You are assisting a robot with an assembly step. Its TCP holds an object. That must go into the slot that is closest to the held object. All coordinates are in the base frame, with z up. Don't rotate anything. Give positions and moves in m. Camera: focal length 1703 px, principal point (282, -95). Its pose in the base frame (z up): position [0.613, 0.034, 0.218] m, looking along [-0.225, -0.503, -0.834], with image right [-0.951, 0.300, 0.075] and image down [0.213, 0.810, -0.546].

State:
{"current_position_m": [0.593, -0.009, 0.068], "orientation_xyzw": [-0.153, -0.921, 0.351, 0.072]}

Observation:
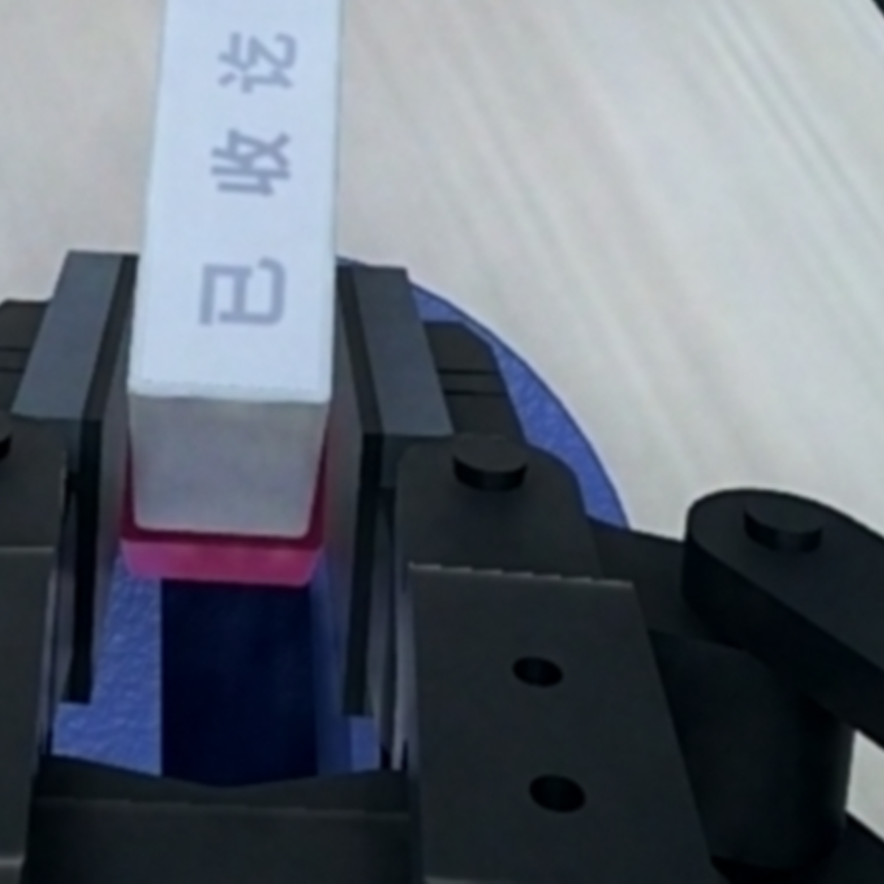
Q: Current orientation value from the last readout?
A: [-0.153, -0.921, 0.351, 0.072]
